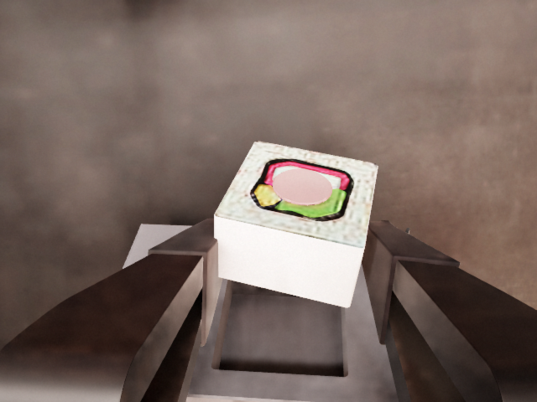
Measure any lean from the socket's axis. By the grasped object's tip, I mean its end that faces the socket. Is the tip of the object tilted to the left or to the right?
The tip is tilted to the left.
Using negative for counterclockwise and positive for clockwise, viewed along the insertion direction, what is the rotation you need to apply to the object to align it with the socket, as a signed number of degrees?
-10°
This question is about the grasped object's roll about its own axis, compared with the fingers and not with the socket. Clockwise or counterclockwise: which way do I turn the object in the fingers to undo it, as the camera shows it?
counterclockwise
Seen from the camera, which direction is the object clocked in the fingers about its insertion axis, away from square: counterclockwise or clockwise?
clockwise
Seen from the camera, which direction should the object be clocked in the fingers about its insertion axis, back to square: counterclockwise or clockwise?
counterclockwise
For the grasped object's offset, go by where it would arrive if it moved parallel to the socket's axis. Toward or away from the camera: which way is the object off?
Away from the camera
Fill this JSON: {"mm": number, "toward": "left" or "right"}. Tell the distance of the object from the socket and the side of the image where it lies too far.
{"mm": 3.4, "toward": "right"}
